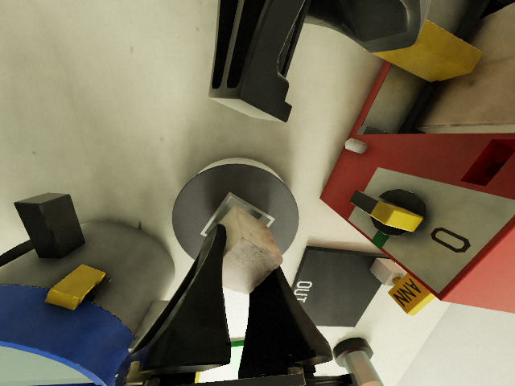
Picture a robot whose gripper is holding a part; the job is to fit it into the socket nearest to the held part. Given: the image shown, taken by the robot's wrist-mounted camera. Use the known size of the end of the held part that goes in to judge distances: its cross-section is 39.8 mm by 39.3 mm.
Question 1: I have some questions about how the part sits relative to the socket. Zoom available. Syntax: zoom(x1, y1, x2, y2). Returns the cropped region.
zoom(180, 170, 300, 290)
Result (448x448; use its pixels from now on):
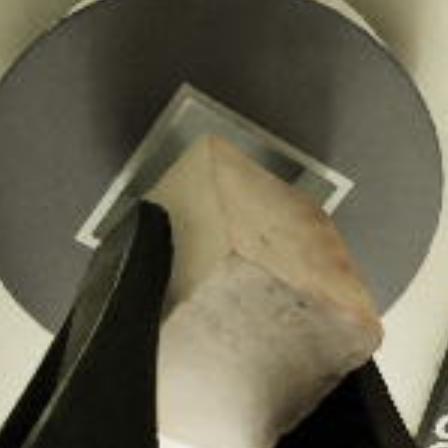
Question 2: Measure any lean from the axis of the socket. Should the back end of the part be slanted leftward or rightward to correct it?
It should be slanted leftward.
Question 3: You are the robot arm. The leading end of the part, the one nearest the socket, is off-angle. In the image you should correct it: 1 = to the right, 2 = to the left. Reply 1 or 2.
1
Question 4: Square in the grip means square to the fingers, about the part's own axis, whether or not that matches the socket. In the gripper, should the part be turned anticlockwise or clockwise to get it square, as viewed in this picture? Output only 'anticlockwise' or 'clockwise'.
anticlockwise
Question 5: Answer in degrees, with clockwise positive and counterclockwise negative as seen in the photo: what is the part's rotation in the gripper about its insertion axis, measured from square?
+6°
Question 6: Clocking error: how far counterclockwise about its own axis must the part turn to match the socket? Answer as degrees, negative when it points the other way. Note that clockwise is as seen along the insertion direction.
+8
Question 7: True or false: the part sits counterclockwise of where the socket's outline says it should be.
False.
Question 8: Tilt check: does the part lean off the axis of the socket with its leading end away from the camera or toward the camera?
toward
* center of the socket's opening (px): [214, 211]
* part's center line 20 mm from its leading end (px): [225, 289]
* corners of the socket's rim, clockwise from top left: [184, 95], [339, 185], [240, 309], [89, 236]
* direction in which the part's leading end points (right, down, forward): [-0.23, -0.40, 0.89]
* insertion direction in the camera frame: [-0.08, -0.35, 0.93]
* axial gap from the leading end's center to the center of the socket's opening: 0.0080 m
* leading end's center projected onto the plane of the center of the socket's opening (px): [215, 210]
